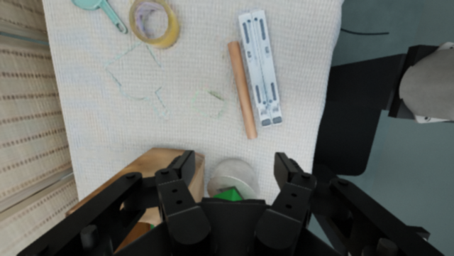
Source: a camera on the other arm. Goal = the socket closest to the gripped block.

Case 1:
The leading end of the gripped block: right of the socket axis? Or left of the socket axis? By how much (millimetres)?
Unclear from this view: somewhere between 6.0 mm left and 5.0 mm right. I'd look again from closer, or from another side.
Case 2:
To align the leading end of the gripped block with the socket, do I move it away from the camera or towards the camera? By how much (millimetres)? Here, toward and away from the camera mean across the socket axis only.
Unclear from this view: somewhere between 1.0 mm away and 19.0 mm away. I'd look again from closer, or from another side.
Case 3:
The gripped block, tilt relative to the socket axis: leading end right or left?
Left
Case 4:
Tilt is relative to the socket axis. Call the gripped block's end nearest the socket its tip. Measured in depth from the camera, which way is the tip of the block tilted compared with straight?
Away from the camera
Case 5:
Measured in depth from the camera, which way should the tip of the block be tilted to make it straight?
Toward the camera
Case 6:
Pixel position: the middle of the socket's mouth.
(231, 196)
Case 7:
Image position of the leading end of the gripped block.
(230, 200)
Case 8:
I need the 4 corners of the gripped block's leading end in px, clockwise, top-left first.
(213, 195), (233, 188), (246, 204), (226, 211)
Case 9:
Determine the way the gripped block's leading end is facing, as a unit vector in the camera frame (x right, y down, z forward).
[0.16, -0.46, 0.87]
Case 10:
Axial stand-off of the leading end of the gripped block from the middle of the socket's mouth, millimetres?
Can't tell exactly from this far: about 7 to 57 mm. A closer look would settle it.
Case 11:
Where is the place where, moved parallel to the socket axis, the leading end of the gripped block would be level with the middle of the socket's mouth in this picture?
(231, 195)
